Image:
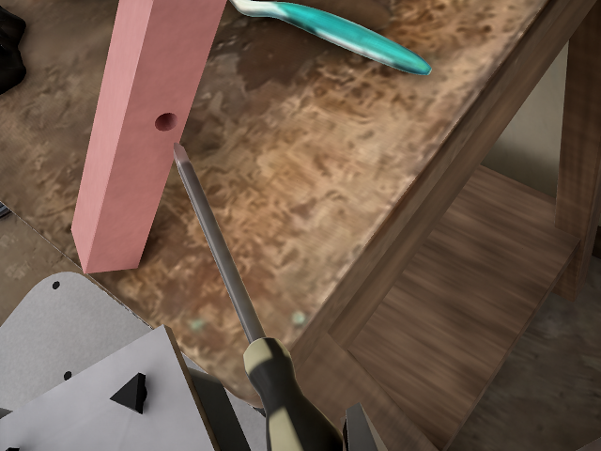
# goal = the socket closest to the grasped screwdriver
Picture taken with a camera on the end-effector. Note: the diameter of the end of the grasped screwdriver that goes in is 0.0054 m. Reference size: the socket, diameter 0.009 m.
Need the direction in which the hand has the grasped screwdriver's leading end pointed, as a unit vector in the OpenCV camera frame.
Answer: [-0.38, -0.71, 0.60]
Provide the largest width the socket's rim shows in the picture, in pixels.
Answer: 24 px
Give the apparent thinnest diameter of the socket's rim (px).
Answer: 17 px
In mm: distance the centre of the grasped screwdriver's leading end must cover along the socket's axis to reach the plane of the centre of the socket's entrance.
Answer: 8 mm
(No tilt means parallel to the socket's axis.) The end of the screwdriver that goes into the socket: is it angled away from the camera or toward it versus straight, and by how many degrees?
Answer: Away from the camera, 5°
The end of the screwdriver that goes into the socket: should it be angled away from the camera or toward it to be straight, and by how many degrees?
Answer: Toward the camera, 5°
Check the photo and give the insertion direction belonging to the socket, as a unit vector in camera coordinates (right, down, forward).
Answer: [-0.41, -0.75, 0.53]
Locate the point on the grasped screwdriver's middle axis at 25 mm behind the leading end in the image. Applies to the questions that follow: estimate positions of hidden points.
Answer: (193, 188)
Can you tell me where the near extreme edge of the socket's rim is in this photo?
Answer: (162, 113)
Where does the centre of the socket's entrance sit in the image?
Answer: (166, 122)
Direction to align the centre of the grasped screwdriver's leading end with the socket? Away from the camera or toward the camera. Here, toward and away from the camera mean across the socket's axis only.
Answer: toward
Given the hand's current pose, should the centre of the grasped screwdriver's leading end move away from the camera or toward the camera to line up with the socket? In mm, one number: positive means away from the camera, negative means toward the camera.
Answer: -3
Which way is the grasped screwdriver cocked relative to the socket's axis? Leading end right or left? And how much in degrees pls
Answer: right, 1°
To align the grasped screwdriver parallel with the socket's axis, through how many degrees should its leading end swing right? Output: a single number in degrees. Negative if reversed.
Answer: -1
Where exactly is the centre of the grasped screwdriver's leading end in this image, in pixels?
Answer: (174, 143)
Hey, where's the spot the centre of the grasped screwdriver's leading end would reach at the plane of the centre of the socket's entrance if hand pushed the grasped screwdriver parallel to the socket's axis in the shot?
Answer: (168, 128)
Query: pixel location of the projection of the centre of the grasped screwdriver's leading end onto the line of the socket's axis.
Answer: (173, 137)
